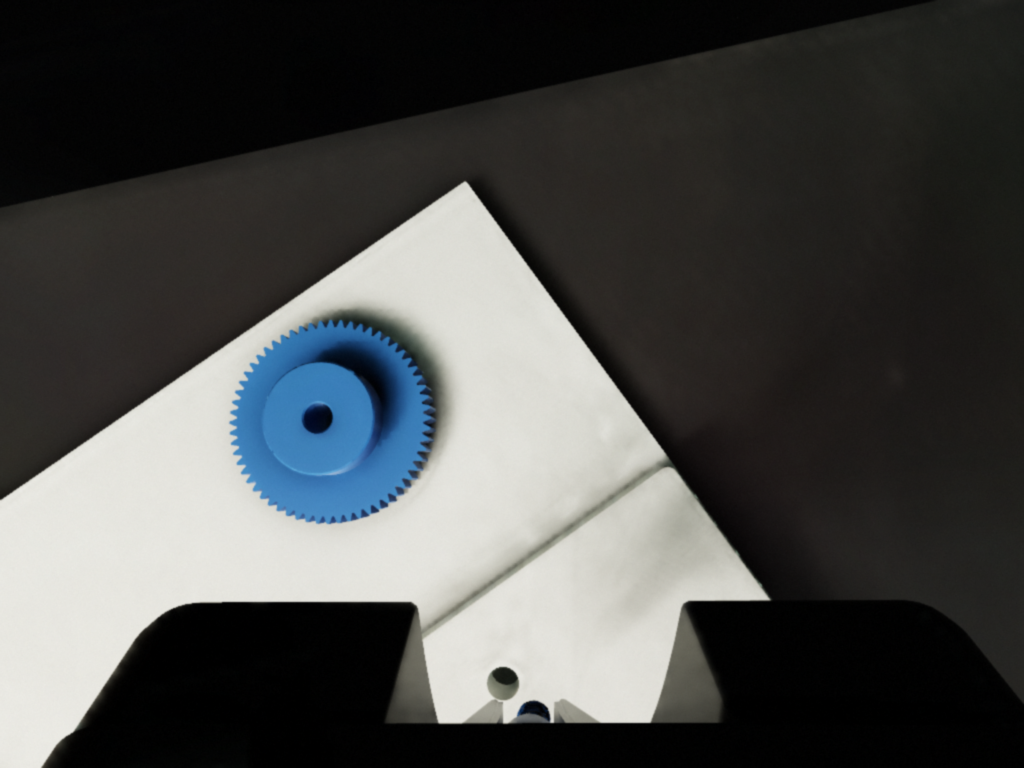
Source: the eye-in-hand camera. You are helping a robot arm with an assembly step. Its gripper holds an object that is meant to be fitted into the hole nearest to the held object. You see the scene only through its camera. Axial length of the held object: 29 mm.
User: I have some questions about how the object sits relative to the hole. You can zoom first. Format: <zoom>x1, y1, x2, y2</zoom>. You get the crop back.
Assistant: <zoom>460, 590, 620, 750</zoom>
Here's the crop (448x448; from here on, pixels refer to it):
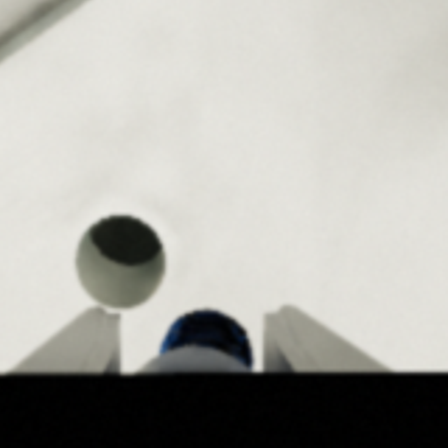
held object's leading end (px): [206, 357]
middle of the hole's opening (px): [120, 261]
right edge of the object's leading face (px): [253, 365]
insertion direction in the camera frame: [0.05, 0.13, 0.99]
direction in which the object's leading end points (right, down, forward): [0.07, 0.19, 0.98]
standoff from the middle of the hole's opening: 27 mm
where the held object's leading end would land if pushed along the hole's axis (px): [211, 264]
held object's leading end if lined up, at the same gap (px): [101, 354]

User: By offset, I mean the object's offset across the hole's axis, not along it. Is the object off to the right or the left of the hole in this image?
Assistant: The right

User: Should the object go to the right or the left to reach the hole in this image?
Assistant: The left

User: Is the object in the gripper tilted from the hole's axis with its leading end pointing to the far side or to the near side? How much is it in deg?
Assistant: 3 degrees to the far side
